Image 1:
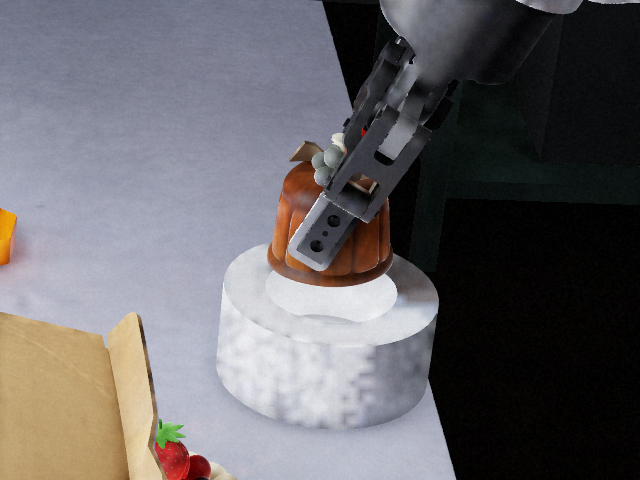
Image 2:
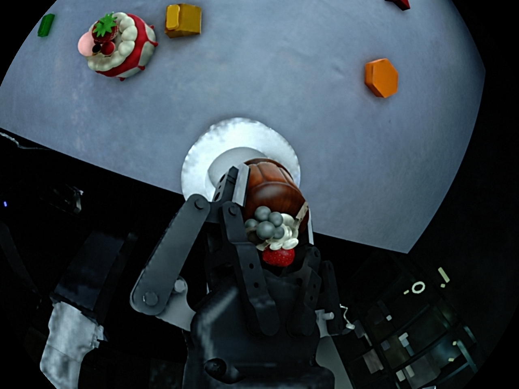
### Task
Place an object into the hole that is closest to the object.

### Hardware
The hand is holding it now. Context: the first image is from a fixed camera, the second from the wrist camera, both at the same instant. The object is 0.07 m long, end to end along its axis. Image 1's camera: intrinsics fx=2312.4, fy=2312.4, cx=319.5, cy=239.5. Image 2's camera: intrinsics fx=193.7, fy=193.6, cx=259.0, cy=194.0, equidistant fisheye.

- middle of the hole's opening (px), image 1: (331, 288)
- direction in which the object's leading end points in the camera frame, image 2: [-0.22, -0.41, 0.89]
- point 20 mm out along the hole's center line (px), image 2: (244, 194)
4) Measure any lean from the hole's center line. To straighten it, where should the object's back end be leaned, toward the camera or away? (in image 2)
It should be leaned away from the camera.
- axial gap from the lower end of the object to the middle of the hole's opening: 8 mm
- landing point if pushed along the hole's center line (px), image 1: (328, 273)
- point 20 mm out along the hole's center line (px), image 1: (335, 253)
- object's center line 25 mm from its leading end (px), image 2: (266, 207)
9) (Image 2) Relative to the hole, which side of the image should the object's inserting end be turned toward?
Right
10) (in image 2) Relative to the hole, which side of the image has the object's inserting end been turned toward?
Left
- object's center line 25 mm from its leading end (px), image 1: (332, 214)
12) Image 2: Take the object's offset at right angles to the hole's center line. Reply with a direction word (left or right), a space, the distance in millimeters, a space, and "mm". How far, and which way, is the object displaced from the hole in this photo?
right 12 mm
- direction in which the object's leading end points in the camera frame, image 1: [-0.04, 0.89, 0.46]
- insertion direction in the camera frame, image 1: [-0.10, 0.87, 0.48]
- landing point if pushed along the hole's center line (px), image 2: (258, 189)
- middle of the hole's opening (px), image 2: (242, 184)
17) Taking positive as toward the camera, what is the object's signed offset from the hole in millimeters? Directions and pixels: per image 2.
-10 mm
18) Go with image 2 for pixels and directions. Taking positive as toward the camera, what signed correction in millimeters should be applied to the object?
+10 mm
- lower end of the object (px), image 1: (330, 259)
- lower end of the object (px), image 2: (259, 193)
